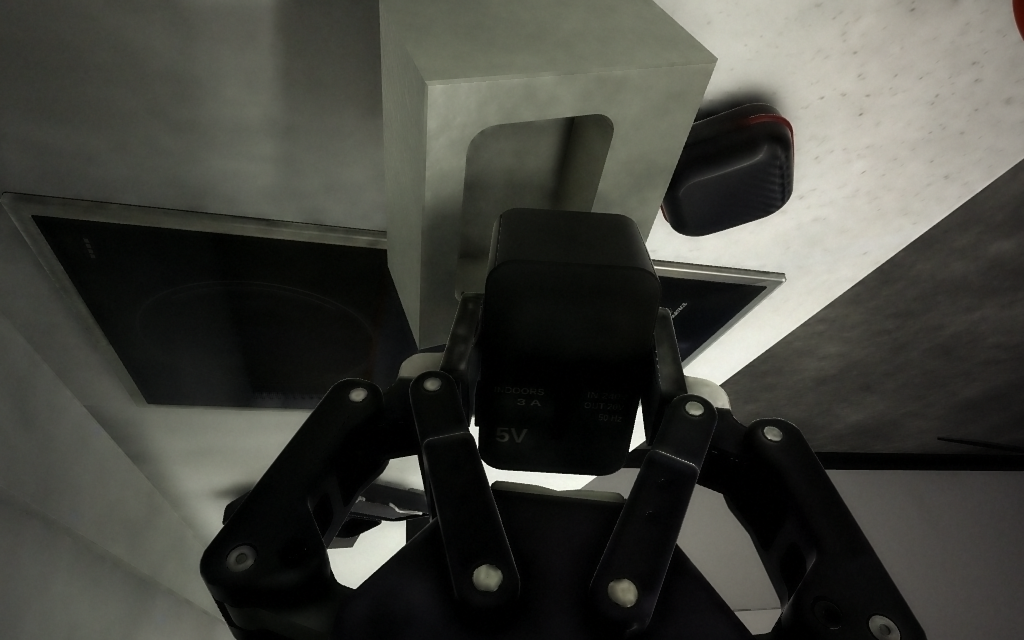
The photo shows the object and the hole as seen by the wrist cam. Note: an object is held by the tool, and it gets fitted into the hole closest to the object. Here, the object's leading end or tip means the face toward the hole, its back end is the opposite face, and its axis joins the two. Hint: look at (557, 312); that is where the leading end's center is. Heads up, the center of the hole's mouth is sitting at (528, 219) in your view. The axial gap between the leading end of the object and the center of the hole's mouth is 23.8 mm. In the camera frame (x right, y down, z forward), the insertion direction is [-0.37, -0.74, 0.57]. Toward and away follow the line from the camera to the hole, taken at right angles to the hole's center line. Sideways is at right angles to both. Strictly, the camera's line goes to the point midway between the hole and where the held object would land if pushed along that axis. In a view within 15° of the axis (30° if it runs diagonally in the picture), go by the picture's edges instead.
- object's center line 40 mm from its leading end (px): (562, 380)
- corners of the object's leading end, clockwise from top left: (494, 204), (644, 214), (610, 401), (485, 393)
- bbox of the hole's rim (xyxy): [453, 111, 620, 308]
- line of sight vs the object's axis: 30 degrees
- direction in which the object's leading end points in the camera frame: [0.03, -0.51, 0.86]
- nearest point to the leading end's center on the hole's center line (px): (556, 267)
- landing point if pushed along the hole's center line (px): (531, 265)
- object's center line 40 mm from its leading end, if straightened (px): (609, 405)
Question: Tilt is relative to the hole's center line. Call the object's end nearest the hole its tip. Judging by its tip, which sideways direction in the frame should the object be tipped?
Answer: Left
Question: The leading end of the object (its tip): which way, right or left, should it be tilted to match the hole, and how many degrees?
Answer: Left, 12°
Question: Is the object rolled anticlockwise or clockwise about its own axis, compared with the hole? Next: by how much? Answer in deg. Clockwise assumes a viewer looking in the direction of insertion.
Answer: anticlockwise, 1 degree
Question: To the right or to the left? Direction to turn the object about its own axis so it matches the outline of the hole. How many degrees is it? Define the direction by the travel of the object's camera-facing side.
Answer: right, 1 degree
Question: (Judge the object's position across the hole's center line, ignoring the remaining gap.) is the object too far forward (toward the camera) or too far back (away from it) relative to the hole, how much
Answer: too far back, 22 mm
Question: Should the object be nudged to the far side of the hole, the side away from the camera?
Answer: No
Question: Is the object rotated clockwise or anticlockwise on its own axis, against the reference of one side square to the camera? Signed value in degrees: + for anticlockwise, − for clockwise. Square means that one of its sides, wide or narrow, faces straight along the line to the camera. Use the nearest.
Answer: -9
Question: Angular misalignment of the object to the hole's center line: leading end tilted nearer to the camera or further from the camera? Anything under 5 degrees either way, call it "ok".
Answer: further
